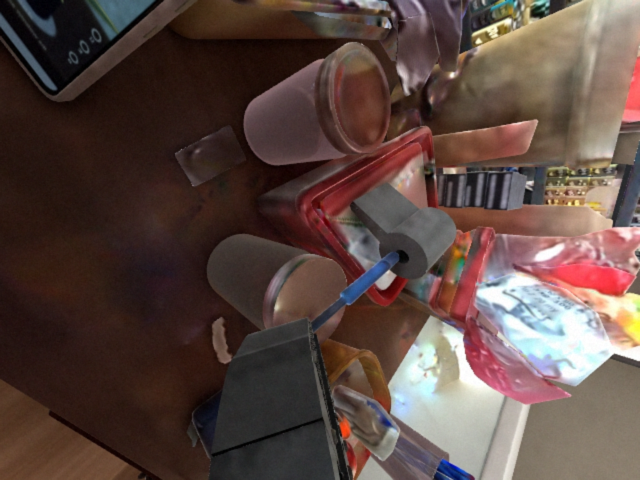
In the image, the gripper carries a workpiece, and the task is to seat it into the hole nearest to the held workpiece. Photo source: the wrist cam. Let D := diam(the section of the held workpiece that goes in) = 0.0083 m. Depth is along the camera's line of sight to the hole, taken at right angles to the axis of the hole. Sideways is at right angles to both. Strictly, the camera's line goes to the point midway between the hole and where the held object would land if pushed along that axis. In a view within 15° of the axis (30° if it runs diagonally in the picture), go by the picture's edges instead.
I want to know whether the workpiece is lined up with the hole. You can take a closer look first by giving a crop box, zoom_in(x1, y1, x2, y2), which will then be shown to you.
zoom_in(350, 200, 450, 300)
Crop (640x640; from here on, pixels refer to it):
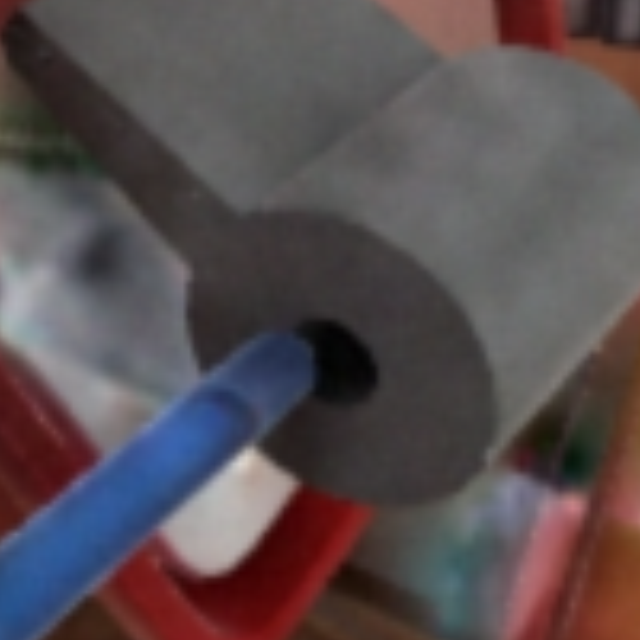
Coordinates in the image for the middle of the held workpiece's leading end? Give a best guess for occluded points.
(293, 354)
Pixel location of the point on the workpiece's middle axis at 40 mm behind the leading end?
(63, 552)
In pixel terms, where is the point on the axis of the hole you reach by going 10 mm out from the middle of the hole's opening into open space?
(280, 409)
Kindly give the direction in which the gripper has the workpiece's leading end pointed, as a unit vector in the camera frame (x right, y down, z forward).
[0.72, -0.44, 0.54]
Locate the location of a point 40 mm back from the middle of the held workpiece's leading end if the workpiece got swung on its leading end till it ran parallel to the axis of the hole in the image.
(70, 554)
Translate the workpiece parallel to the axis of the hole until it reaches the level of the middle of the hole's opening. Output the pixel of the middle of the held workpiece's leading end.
(295, 352)
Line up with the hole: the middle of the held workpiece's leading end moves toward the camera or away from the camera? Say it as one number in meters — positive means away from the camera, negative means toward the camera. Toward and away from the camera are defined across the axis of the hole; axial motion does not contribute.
-0.0024
